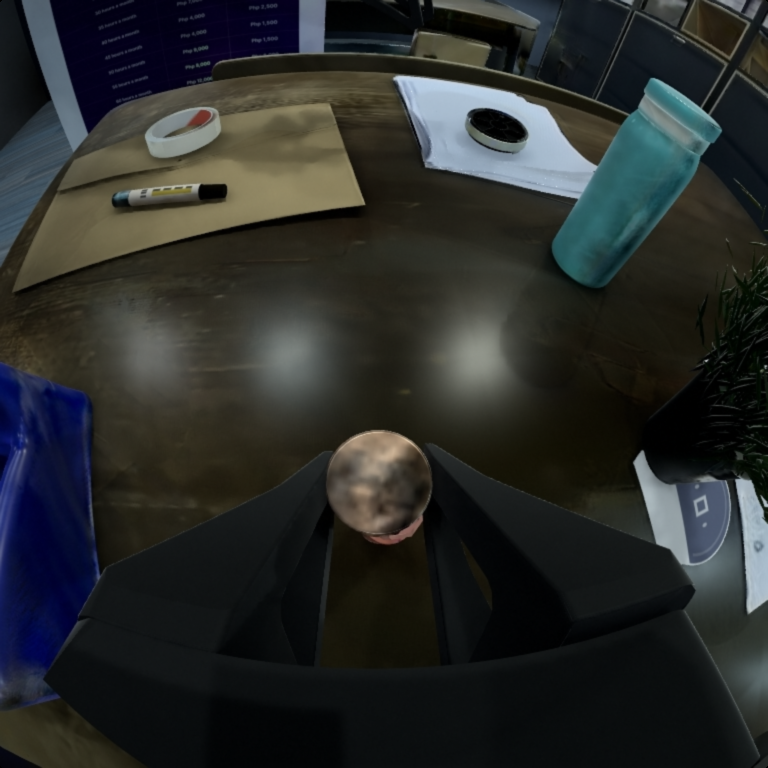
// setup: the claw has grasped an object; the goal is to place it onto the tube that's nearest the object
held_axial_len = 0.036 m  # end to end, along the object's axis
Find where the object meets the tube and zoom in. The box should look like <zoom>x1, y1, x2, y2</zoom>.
<zoom>250, 430, 420, 600</zoom>
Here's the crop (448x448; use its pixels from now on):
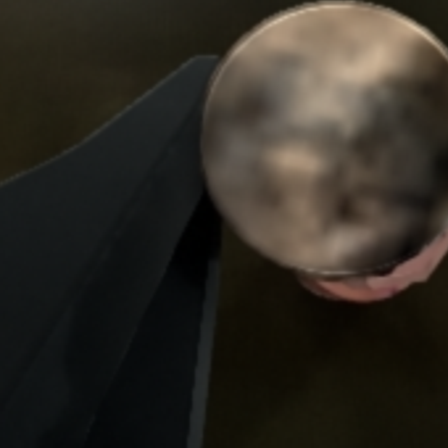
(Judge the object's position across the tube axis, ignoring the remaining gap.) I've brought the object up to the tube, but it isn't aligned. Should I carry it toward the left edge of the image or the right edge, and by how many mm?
The right edge, 10.1 mm
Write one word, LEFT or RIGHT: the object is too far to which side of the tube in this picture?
LEFT
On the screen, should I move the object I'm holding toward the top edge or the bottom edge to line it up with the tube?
bottom
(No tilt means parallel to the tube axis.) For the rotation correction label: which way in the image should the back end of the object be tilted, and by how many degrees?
Right, 5°
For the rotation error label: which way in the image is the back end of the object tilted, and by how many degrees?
Left, 5°
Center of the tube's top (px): (389, 221)
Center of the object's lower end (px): (337, 180)
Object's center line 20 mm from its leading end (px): (338, 158)
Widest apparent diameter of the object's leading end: 207 px
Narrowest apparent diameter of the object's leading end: 201 px
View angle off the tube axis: 9°
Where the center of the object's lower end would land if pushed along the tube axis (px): (322, 198)
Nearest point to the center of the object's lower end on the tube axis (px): (417, 208)
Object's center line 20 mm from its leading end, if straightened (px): (355, 159)
